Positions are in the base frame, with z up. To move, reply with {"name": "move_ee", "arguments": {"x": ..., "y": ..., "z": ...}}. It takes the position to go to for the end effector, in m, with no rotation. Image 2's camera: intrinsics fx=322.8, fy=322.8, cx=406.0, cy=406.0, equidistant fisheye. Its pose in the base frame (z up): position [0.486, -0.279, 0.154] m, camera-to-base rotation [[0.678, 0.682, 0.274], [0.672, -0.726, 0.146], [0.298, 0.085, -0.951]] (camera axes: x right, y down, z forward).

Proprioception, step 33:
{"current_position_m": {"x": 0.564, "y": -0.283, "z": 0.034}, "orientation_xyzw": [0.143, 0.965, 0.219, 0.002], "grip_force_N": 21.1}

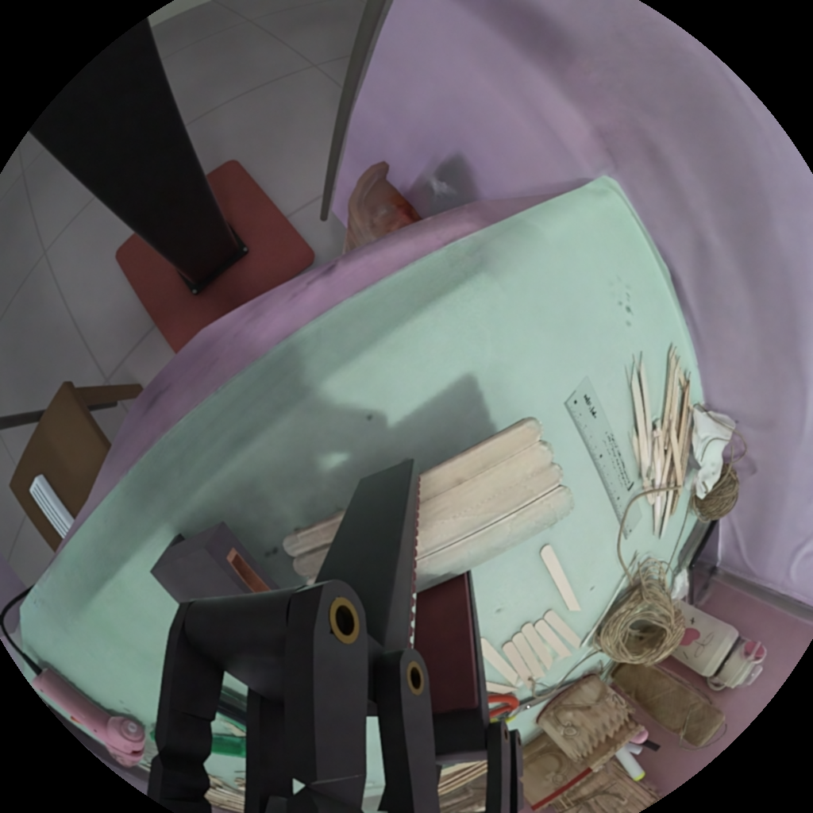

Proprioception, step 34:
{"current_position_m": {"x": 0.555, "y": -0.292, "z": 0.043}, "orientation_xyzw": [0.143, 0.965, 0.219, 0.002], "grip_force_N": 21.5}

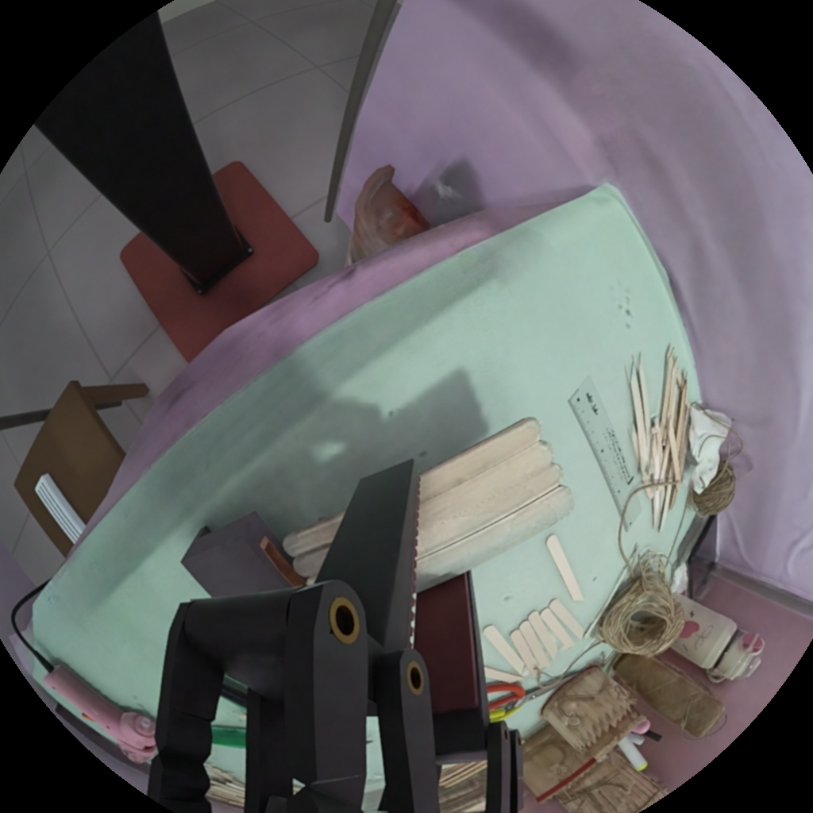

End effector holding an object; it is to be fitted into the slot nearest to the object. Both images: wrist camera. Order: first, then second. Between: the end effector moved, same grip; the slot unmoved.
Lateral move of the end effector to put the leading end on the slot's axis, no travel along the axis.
{"name": "move_ee", "arguments": {"x": 0.555, "y": -0.292, "z": 0.044}}

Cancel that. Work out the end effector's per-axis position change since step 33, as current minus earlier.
{"x": -0.009, "y": -0.009, "z": 0.009}
